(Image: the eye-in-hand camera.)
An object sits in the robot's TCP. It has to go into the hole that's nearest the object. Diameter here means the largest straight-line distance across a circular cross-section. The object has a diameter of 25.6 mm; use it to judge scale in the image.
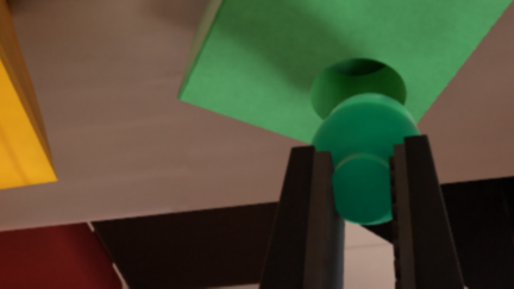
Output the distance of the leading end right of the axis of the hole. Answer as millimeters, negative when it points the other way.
3
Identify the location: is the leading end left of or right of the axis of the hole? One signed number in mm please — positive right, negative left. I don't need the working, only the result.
3
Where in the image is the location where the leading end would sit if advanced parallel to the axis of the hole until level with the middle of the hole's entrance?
(366, 81)
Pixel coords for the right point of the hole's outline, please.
(406, 93)
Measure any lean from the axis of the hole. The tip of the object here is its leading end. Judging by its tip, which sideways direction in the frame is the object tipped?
Right
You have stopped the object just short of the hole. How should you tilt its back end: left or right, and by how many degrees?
Right, 3°
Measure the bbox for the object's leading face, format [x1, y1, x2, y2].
[322, 92, 419, 187]
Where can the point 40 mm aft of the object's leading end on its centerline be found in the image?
(363, 190)
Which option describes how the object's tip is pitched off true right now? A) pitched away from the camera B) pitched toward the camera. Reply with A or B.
A
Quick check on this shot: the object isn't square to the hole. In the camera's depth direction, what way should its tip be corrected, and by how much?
Toward the camera, 32°
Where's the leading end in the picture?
(370, 140)
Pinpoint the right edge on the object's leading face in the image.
(419, 138)
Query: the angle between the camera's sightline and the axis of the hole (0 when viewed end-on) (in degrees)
41°
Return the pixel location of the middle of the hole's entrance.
(358, 96)
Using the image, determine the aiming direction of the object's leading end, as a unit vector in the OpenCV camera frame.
[0.06, -0.14, 0.99]
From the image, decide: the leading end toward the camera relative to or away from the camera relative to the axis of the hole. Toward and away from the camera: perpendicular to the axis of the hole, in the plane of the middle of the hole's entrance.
toward
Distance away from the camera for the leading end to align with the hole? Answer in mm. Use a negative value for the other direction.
5
